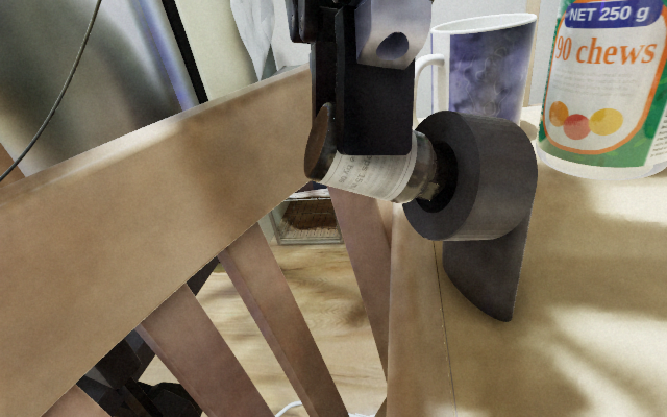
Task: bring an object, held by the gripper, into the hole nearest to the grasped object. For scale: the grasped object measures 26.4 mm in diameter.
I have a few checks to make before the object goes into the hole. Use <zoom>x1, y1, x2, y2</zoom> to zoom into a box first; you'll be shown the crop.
<zoom>240, 10, 530, 300</zoom>
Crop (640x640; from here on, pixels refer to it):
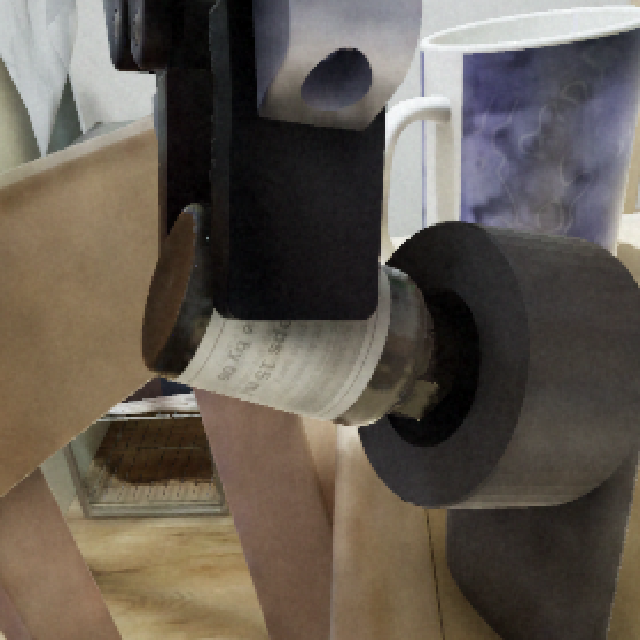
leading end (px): [424, 366]
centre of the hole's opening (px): [424, 366]
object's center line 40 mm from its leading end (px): [204, 297]
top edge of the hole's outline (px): [431, 284]
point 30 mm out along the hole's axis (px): [266, 358]
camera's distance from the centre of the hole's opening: 13.4 cm
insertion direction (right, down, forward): [0.94, 0.01, 0.35]
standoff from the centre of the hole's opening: 2.4 mm
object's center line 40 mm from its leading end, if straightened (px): [199, 353]
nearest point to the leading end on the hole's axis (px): [413, 366]
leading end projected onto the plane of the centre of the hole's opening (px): [436, 367]

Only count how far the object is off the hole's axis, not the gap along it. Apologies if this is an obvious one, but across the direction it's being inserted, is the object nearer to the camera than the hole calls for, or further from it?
nearer

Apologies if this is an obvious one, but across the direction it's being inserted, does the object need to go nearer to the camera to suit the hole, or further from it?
further

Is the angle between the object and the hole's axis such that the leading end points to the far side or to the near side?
near side

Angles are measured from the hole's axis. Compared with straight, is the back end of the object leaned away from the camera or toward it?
Away from the camera

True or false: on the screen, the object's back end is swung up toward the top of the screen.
True
